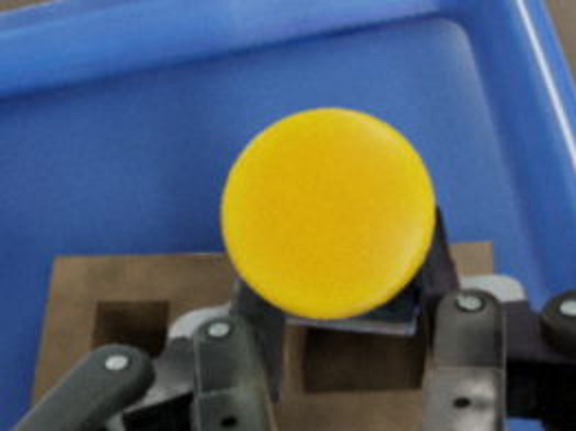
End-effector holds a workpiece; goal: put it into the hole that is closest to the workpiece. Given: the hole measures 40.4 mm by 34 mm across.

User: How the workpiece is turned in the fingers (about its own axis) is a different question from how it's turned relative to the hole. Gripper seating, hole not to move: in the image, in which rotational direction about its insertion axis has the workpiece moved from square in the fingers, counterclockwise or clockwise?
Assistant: Clockwise
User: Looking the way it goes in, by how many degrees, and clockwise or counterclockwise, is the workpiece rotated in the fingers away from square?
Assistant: It's rotated 12.5° clockwise away from square.
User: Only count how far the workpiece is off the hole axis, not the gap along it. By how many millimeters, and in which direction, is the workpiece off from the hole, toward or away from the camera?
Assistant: 5 mm away from the camera
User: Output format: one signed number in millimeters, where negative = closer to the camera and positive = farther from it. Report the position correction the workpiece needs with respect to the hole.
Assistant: -5
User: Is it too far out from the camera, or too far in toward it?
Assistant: Too far out from the camera, 5 mm.
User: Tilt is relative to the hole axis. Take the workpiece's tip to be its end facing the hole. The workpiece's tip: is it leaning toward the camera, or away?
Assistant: away
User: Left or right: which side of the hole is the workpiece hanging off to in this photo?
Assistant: right
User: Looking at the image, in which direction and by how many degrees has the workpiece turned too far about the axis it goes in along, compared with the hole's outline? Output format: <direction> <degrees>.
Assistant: clockwise 7.4
